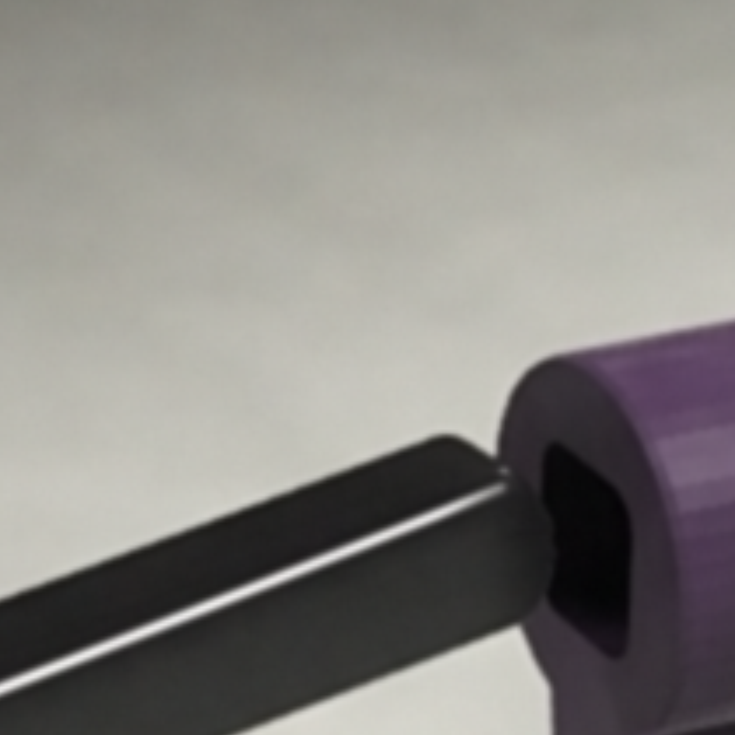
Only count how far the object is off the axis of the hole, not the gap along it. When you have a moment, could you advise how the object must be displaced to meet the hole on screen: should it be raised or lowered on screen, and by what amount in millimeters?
Lowered, 2.8 mm

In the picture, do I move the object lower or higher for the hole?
Move it lower in the picture.

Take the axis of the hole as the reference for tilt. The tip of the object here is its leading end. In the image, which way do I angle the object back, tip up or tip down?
Tip down

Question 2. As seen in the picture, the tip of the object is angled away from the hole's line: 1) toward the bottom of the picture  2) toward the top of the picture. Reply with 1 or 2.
2

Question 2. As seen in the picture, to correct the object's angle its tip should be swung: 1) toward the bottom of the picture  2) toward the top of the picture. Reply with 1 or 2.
1
